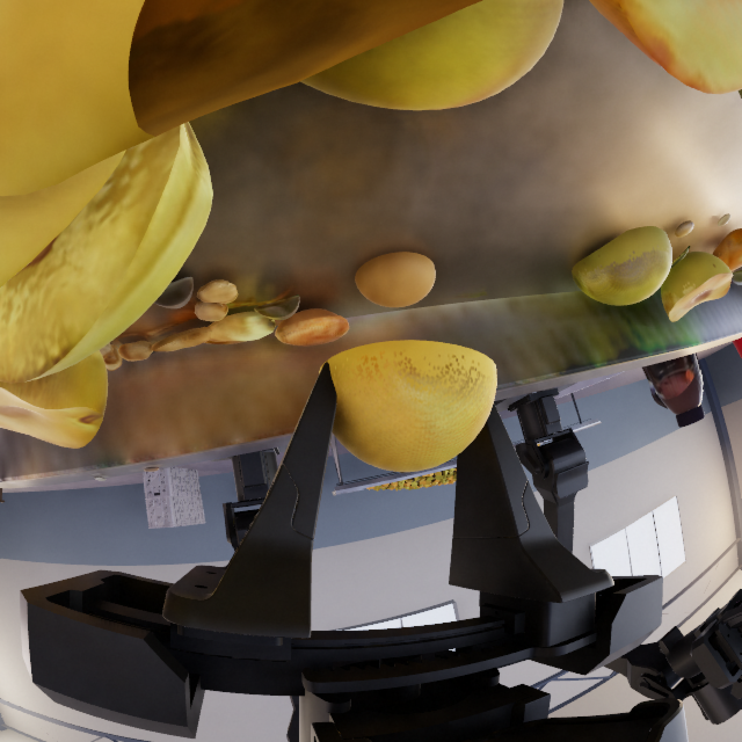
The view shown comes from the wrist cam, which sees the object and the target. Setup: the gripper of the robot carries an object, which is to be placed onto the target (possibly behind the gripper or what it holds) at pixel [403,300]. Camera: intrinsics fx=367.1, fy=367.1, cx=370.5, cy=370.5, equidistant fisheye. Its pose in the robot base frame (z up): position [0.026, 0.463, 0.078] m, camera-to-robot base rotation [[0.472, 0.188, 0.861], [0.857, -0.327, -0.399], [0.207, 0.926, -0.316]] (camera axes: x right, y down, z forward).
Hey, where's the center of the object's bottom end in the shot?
(408, 379)
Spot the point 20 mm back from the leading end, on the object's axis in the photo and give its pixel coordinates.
(406, 439)
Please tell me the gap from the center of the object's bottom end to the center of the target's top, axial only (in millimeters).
32.1
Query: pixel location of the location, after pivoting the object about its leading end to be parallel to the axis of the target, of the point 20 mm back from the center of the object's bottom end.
(423, 438)
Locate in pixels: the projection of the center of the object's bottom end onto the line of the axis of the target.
(425, 380)
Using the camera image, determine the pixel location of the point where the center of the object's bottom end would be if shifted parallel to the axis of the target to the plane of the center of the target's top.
(386, 296)
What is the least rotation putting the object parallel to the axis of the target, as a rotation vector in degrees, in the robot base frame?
[-12, 10, 0]
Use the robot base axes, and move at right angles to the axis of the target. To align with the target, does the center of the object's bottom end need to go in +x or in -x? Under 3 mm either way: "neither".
+x
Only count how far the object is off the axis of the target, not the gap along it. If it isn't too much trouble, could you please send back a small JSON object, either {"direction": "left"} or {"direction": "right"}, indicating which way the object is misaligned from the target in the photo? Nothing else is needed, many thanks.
{"direction": "left"}
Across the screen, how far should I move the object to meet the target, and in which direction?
5.5 mm to the right
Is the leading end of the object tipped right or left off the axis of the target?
Right
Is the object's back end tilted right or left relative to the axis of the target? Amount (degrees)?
15 deg left
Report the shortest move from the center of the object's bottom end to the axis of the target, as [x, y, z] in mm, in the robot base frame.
[7.8, 3.3, 0.0]
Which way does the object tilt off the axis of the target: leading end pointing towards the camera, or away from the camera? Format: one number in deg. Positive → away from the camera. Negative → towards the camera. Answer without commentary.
6
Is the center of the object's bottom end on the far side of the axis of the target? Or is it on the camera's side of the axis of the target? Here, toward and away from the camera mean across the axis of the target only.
Camera's side
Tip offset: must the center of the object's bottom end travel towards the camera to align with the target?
No
